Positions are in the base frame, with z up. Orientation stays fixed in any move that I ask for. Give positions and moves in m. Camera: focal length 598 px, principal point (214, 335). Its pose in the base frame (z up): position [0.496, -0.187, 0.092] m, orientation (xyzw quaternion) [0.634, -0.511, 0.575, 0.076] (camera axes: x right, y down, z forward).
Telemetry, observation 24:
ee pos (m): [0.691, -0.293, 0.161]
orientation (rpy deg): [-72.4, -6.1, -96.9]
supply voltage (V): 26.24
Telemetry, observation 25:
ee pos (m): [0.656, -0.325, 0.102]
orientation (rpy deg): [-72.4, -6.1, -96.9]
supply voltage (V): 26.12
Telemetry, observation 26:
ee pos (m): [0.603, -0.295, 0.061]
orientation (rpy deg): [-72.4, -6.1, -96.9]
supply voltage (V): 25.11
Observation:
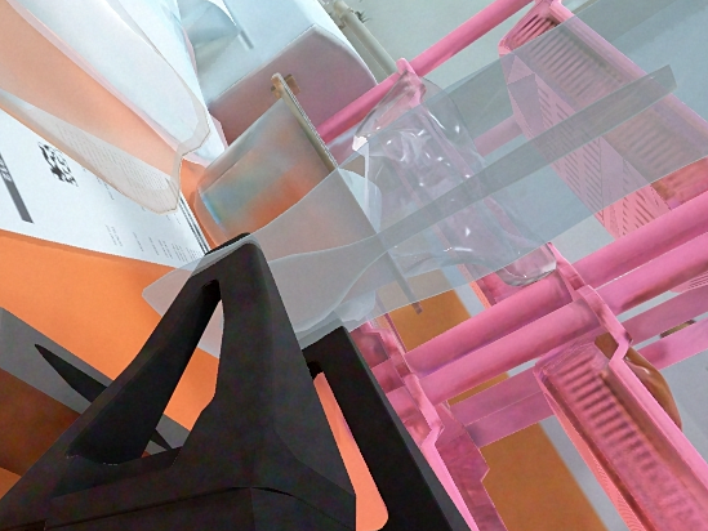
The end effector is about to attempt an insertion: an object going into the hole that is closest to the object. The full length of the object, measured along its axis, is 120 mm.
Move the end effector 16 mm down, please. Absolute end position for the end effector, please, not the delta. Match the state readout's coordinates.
[0.603, -0.295, 0.045]
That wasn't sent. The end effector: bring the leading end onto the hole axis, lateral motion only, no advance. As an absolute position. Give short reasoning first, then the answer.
Now at [0.603, -0.295, 0.061]
Move by [-0.013, 0.014, 0.000]
x: 0.603 - 0.013 = 0.590
y: -0.295 + 0.014 = -0.281
z: 0.061 + 0.000 = 0.061
Answer: [0.590, -0.281, 0.061]
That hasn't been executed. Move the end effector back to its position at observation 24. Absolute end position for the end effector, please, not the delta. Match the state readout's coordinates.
[0.691, -0.293, 0.161]
